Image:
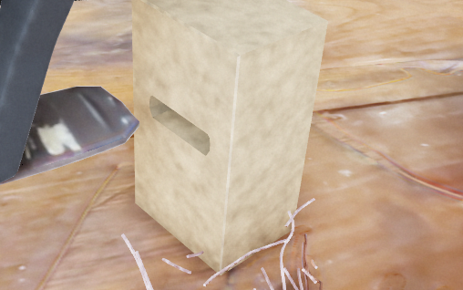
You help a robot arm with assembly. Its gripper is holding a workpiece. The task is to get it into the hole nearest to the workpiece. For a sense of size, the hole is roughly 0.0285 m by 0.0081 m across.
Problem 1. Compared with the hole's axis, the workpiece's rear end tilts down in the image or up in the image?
up

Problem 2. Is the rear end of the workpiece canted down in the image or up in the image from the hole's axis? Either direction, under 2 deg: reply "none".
up

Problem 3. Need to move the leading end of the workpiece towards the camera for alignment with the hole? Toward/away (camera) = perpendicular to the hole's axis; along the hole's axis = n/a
no

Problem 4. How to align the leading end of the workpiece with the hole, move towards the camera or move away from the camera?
away

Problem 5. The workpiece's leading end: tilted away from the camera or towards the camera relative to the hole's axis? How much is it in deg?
away, 4 deg

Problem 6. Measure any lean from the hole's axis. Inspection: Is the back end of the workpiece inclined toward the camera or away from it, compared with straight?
The back end is inclined 4° toward the camera.

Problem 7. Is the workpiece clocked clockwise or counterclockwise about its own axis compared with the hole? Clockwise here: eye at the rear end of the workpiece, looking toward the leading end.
clockwise

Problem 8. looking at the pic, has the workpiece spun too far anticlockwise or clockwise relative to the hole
clockwise

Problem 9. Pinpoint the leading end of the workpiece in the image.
(125, 109)

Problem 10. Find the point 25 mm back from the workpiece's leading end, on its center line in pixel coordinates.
(43, 132)

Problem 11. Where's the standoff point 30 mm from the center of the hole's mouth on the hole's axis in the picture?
(93, 162)

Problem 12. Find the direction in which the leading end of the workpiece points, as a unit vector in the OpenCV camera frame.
[0.70, -0.28, 0.66]

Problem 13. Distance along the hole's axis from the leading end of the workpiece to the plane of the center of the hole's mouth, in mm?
18.7 mm

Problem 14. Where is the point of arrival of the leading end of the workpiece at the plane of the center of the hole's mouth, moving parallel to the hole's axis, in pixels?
(179, 88)
